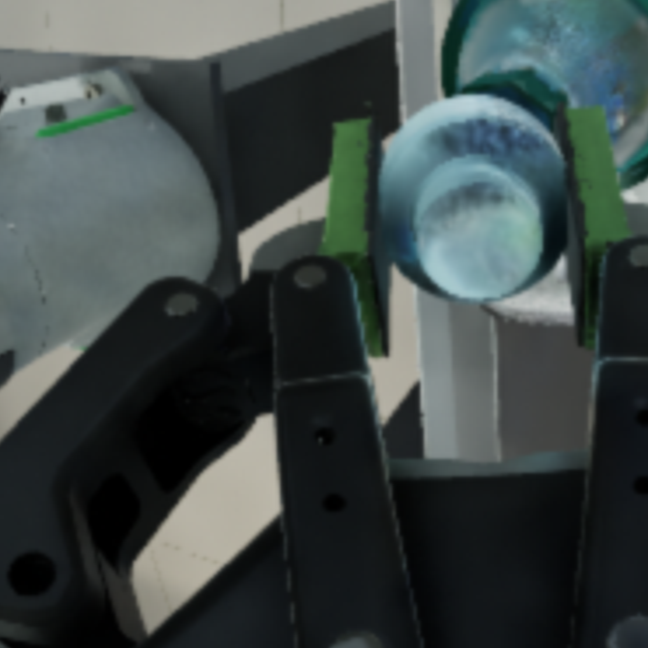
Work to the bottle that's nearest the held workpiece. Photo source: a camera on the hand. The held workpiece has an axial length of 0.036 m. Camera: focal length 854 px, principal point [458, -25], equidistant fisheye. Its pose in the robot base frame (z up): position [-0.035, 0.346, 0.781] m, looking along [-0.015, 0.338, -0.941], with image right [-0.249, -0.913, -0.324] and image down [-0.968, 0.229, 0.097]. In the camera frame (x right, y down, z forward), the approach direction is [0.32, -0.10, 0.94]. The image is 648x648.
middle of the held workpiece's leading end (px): [472, 184]
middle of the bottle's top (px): [498, 143]
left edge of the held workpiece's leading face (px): [380, 181]
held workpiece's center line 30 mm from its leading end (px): [478, 232]
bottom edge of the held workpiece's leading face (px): [472, 269]
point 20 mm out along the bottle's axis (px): [470, 171]
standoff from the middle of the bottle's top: 29 mm
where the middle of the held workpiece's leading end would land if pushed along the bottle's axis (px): [513, 141]
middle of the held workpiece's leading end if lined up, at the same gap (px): [455, 185]

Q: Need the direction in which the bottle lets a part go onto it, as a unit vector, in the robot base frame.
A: [0.00, 0.00, -1.00]

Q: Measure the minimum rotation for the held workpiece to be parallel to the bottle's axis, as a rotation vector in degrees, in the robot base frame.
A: [-20, 0, 0]

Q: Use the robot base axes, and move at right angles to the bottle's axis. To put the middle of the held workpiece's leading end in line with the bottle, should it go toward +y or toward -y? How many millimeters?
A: +y, 3 mm

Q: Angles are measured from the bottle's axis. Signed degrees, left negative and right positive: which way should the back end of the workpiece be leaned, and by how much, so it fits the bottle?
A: -20°

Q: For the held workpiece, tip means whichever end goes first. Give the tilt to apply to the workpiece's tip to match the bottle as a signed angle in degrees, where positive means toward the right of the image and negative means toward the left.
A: +20°

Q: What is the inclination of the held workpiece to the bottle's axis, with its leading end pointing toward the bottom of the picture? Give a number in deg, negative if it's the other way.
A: +5

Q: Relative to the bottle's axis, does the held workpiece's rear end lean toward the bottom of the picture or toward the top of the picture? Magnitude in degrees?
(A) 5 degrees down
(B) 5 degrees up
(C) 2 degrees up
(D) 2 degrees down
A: B
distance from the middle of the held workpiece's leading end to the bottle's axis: 3 mm
